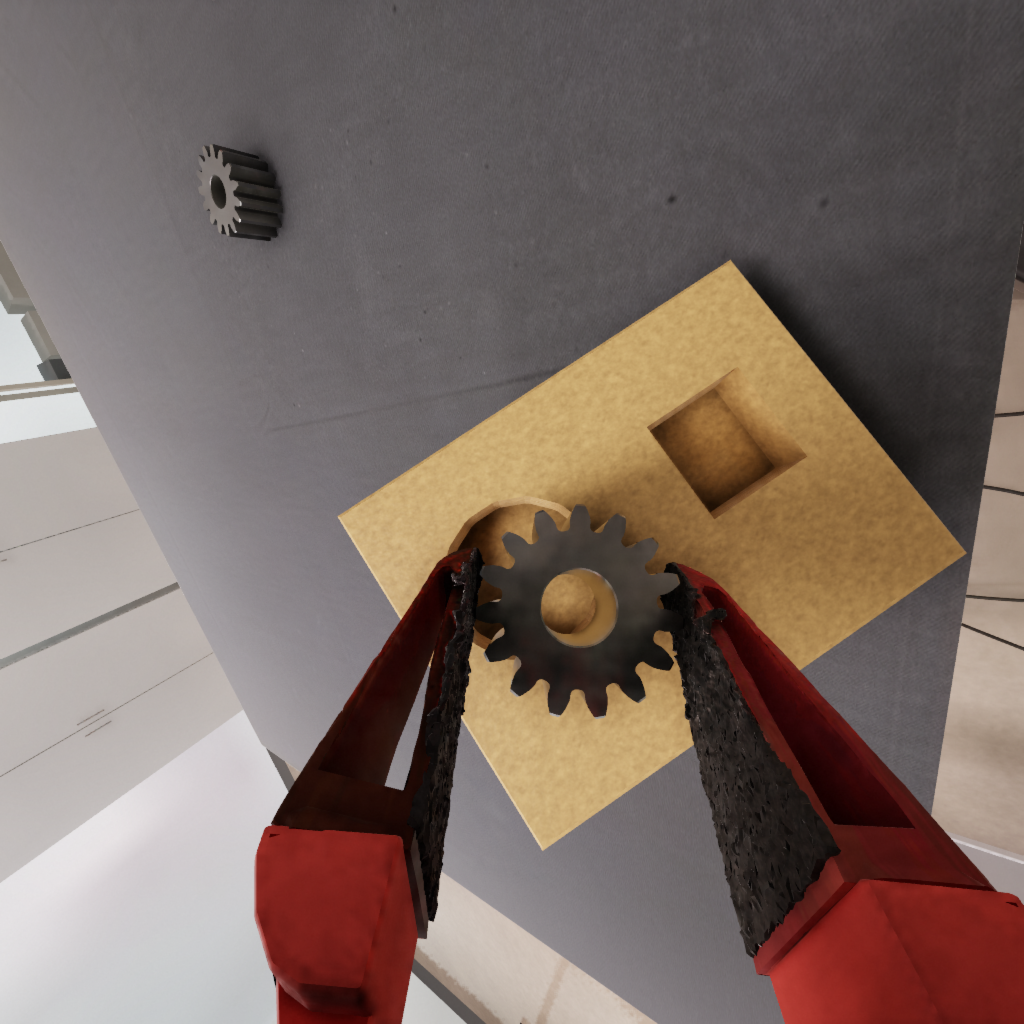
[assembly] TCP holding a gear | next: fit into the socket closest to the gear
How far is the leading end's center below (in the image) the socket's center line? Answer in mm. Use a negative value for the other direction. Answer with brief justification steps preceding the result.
Leading end at (566, 603), socket at (524, 577)
Gap along the axis ≈ 5.6 mm
Pushed straight in, it lands at (564, 601)
Its miss has a component of 24.5 px toward the bottom of the picture
Scale that way ≈ 3.69 px/mm
Offset = 24.5 / 3.69 = 6.6 mm
So: 6.6

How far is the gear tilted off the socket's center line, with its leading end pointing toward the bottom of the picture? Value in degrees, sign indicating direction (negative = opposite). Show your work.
Leading end at (566, 603)
20 mm back along its center line: (575, 606)
If it were straight, that would be at (575, 613)
The difference has a component of 7.0 px toward the top of the picture
At about 4.78 px/mm, that's 7.0 / 4.78 = 1.5 mm
Its tail end leans asin(1.5 / 20) = 4° that way, so its leading end points toward the bottom of the picture
So: 4

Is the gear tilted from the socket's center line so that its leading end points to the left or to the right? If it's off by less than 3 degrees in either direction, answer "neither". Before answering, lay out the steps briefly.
Leading end at (566, 603)
20 mm back along its center line: (575, 606)
If it were straight, that would be at (575, 613)
The difference has a component of 0.9 px to the right
At about 4.71 px/mm, that's 0.9 / 4.71 = 0.2 mm
Its tail end leans asin(0.2 / 20) = 1° that way, so its leading end points to the left
So: neither
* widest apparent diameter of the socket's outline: 164 px
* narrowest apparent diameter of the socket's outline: 161 px
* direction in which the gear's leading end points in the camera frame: [0.02, 0.19, 0.98]
